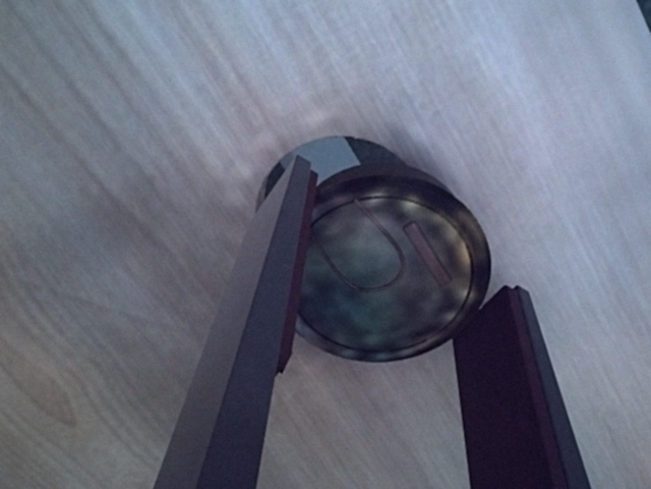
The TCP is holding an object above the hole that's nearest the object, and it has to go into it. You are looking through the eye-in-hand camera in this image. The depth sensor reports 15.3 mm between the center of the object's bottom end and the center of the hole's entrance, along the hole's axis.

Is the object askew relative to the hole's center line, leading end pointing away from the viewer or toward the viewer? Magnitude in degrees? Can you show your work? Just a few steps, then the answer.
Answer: If it were straight, the object would be seen about 23° from end-on
It's seen about 31° from end-on
Its tail end leans 31 - 23 = 8° away from the viewer, so its leading end points toward the viewer
Answer: toward, 8 deg
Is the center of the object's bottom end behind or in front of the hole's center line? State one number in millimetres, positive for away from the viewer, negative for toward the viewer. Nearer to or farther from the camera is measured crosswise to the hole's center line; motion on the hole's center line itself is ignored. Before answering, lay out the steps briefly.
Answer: Leading end at (378, 243), hole at (341, 221)
Gap along the axis ≈ 15.3 mm
Pushed straight in, it lands at (378, 220)
Its miss has a component of 3.6 px toward the viewer
Scale that way ≈ 3.61 px/mm
Offset = 3.6 / 3.61 = 1.0 mm
Answer: -1.0
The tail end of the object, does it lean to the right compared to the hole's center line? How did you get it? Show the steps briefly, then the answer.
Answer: Leading end at (378, 243)
10 mm back along its center line: (381, 265)
If it were straight, that would be at (379, 261)
The difference has a component of 2.7 px to the right
At about 4.45 px/mm, that's 2.7 / 4.45 = 0.6 mm
Its tail end leans asin(0.6 / 10) = 3° that way, so its leading end points to the left
Answer: yes
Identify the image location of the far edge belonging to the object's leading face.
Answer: (372, 315)
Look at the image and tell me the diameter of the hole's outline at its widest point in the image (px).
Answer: 171 px
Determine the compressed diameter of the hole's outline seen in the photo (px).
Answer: 158 px
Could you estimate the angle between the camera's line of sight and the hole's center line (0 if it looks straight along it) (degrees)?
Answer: 21 deg
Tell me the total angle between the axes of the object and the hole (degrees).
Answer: 8 deg
